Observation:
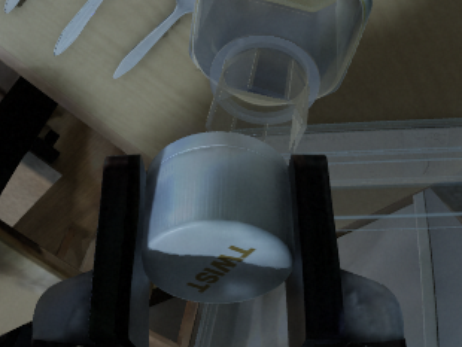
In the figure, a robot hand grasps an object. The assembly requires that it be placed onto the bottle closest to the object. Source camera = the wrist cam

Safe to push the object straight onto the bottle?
No. Swing the object's rear end 10 deg to the left, pivoting on its leading end. Move the object 5.5 mm to the right and 2.7 mm further from the camera. Then slide it straight on.
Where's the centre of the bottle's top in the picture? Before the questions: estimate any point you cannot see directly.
(254, 126)
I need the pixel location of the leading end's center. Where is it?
(217, 185)
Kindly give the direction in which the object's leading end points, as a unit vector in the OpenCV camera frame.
[0.01, -0.73, 0.68]
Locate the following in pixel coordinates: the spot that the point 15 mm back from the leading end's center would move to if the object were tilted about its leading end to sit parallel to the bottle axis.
(203, 240)
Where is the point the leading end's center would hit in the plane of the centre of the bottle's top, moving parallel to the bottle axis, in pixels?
(235, 114)
